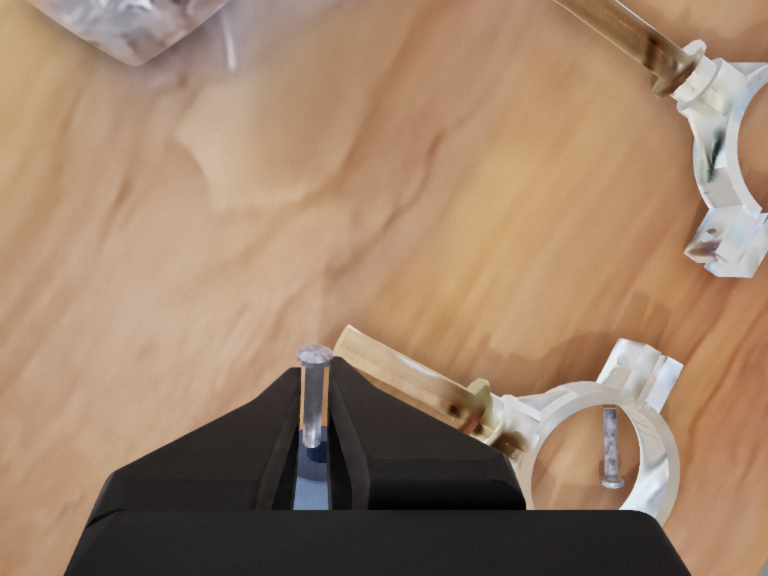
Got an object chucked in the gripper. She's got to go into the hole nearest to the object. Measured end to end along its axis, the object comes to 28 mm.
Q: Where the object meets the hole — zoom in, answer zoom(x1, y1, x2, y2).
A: zoom(220, 300, 430, 510)
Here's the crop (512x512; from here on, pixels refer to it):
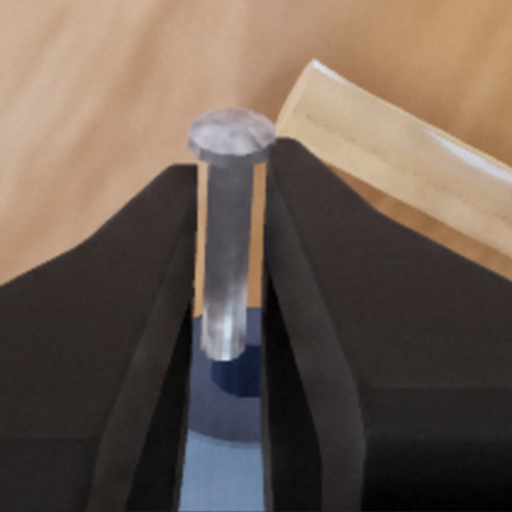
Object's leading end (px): [222, 346]
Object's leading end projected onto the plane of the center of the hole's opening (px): [220, 399]
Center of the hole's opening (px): [251, 370]

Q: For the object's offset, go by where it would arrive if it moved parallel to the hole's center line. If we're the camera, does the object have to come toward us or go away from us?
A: away from us

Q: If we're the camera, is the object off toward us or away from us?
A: toward us

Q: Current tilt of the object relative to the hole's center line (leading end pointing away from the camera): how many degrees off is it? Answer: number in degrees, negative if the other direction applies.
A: 2.4

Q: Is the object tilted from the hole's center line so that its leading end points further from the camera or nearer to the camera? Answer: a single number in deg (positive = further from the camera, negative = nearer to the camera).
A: 2.4
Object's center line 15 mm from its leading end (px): [228, 228]
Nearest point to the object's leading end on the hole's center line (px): [253, 318]
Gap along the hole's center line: 7 mm
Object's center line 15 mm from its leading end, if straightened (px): [227, 224]
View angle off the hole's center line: 50.7 degrees
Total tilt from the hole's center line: 2.4 degrees
